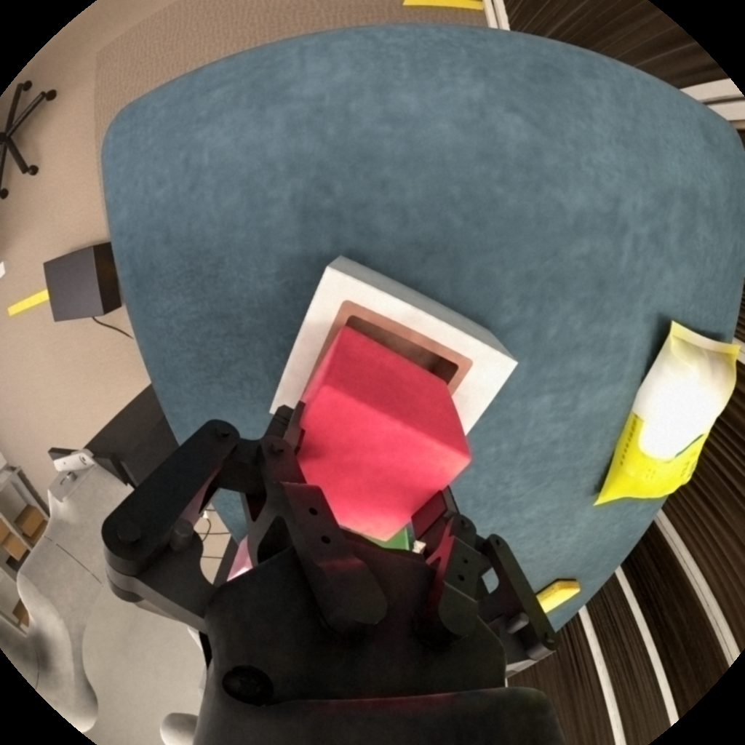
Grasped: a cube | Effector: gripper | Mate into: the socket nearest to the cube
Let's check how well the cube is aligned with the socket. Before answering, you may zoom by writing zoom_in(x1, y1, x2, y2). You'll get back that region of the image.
zoom_in(150, 250, 480, 580)
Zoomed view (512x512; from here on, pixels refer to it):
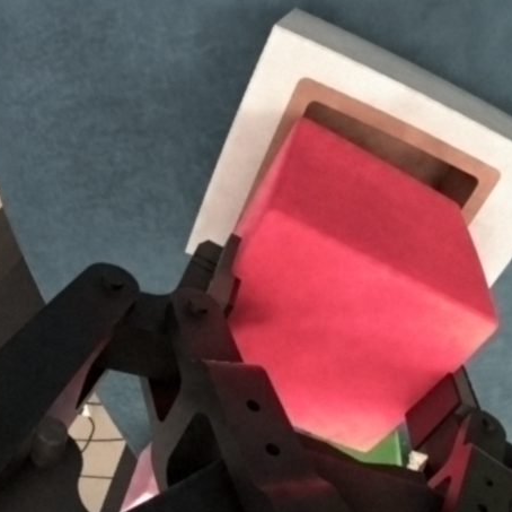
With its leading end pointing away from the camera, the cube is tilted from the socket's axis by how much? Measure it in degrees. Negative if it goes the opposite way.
-1
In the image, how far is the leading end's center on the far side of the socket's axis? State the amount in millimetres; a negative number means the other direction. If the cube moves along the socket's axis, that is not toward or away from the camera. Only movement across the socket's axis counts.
5
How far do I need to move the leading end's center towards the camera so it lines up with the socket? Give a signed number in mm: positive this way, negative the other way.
5
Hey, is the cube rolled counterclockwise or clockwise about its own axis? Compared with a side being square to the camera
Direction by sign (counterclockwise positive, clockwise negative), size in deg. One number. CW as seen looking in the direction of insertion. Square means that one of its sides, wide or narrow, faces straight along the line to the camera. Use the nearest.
-26
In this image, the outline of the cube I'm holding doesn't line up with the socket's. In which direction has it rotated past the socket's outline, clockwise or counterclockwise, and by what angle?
Clockwise, 5°.
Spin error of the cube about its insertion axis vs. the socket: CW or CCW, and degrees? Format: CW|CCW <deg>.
CW 5
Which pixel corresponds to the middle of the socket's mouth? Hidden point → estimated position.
(356, 216)
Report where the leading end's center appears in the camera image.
(337, 229)
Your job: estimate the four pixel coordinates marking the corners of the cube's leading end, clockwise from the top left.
(301, 113), (460, 203), (365, 320), (223, 252)
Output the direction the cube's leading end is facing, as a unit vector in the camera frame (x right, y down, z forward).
[0.03, -0.45, 0.89]
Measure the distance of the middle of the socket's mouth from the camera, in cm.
19.5 cm
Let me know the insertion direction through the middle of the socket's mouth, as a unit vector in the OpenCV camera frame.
[0.02, -0.45, 0.90]
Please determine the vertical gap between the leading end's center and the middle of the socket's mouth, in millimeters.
2
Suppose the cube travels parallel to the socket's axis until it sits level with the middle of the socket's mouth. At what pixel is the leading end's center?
(337, 226)
